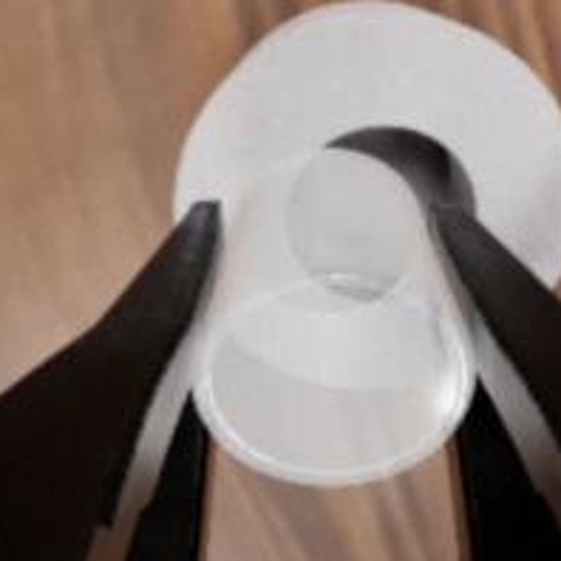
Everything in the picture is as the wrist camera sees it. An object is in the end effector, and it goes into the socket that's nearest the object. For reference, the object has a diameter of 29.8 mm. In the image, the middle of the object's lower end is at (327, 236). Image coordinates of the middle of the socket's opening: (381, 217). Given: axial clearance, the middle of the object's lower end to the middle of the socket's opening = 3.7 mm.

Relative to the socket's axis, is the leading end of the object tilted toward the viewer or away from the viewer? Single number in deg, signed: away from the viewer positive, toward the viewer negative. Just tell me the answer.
-3
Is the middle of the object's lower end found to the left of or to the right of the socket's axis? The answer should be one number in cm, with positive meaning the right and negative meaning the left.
-0.88
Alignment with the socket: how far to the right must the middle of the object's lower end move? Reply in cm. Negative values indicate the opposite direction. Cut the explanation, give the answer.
0.88
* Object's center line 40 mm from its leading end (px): (333, 383)
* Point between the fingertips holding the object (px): (327, 237)
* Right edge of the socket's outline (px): (476, 201)
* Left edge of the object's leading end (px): (232, 247)
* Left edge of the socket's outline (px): (286, 230)
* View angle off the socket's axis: 20 deg
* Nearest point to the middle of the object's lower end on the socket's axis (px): (383, 225)
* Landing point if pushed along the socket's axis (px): (327, 228)
